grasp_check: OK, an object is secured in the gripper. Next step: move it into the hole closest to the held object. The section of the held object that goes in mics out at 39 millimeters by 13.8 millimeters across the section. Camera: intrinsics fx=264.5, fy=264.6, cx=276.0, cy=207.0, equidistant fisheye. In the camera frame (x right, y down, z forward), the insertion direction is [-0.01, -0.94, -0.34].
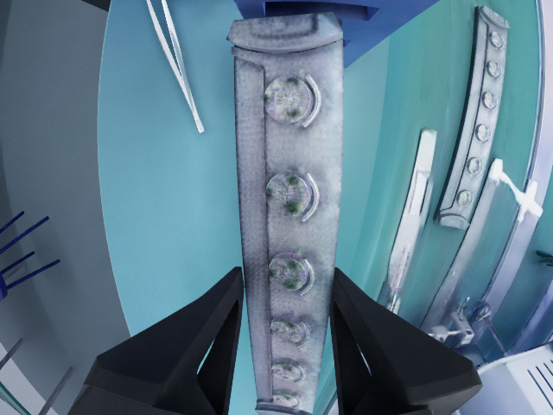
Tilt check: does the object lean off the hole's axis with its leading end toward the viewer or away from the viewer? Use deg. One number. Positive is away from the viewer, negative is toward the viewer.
1

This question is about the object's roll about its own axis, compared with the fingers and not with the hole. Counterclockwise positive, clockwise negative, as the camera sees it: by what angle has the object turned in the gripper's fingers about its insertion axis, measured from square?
11°

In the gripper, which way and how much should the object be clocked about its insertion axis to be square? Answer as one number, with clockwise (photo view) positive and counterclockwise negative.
11°

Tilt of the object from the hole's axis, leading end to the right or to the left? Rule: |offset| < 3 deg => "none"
none

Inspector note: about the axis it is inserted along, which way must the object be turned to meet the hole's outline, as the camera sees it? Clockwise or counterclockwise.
clockwise

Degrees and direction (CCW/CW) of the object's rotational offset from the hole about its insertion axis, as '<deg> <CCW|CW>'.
11 CCW

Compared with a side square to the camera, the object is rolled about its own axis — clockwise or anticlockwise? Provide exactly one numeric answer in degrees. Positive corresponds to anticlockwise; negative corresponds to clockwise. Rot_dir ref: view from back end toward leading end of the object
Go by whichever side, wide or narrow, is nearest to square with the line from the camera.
11
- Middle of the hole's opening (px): [319, 9]
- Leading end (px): [285, 20]
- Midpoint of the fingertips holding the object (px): [286, 278]
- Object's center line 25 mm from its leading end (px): [286, 86]
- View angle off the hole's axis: 67 deg
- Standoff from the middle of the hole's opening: 4.9 mm
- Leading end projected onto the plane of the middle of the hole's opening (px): [285, 8]
